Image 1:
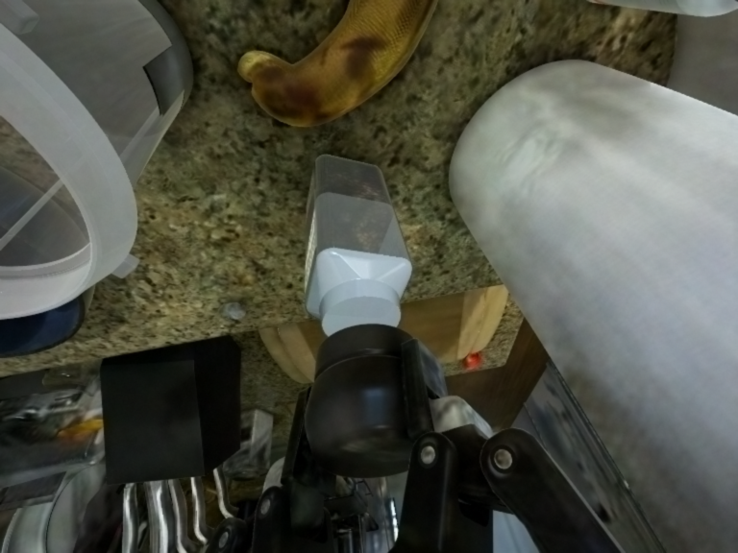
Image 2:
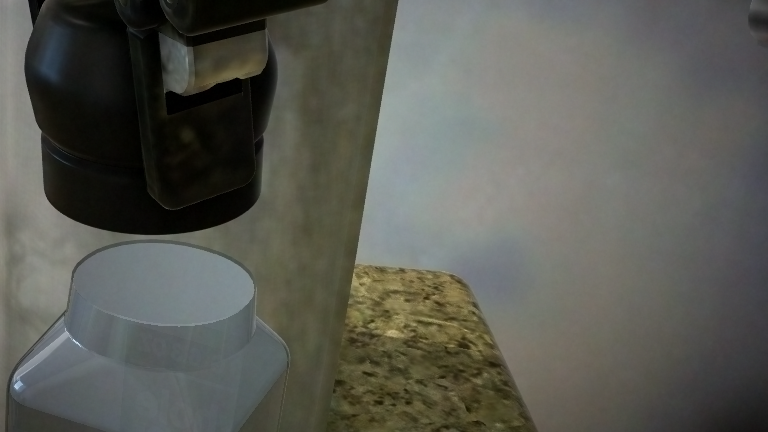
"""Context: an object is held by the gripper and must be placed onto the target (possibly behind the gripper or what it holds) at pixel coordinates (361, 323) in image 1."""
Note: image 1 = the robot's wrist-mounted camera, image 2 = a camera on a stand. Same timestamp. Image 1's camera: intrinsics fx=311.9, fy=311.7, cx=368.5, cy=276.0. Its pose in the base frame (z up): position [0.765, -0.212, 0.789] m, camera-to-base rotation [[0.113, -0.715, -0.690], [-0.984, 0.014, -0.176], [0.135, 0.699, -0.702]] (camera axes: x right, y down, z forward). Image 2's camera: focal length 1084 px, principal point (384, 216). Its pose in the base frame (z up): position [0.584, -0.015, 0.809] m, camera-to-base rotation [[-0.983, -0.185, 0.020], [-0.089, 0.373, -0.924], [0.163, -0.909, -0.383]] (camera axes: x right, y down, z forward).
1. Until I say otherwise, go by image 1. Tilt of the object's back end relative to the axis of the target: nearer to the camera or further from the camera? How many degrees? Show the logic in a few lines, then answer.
Leading end at (368, 356)
30 mm back along its center line: (374, 422)
If it were straight, that would be at (378, 423)
The difference has a component of 2.1 px nearer to the camera
At about 0.95 px/mm, that's 2.1 / 0.95 = 2.2 mm
Its back end leans asin(2.2 / 30) = 4° that way, so its leading end points further from the camera
Answer: 4° nearer
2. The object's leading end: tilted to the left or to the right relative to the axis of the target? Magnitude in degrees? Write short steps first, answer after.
Leading end at (368, 356)
30 mm back along its center line: (374, 422)
If it were straight, that would be at (378, 423)
The difference has a component of 4.4 px to the left
At about 2.57 px/mm, that's 4.4 / 2.57 = 1.7 mm
Its back end leans asin(1.7 / 30) = 3° that way, so its leading end points to the right
Answer: 3° right
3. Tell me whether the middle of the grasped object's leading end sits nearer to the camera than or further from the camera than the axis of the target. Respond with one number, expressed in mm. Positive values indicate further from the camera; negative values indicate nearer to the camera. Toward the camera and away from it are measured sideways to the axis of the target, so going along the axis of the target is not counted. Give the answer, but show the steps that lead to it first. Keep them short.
Image 1: leading end at (368, 356), target at (361, 323)
Image 2: leading end at (154, 187), target at (166, 278)
Let g be the gap along the axis, d the offset away from image 1's camera, and s the offset to the right in image 1
s ≈ 0.8 mm
In image 1 it looks 15.2 mm out along the axis: 0.81 g + 0.59 d = 15.2
In image 2 it looks -4.4 mm across the axis (right is positive): 1.0 d + 0.04 s = -4.4
Solving: g = 22.0 mm, d = -4.4 mm
Answer: -4.4
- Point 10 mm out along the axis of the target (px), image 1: (364, 339)
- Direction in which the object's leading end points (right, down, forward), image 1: [-0.07, -0.65, 0.75]
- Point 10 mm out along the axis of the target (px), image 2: (170, 239)
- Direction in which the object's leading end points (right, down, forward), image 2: [-0.10, 0.89, 0.44]
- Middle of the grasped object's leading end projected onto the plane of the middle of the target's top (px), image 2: (147, 275)
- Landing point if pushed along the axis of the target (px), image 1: (362, 318)
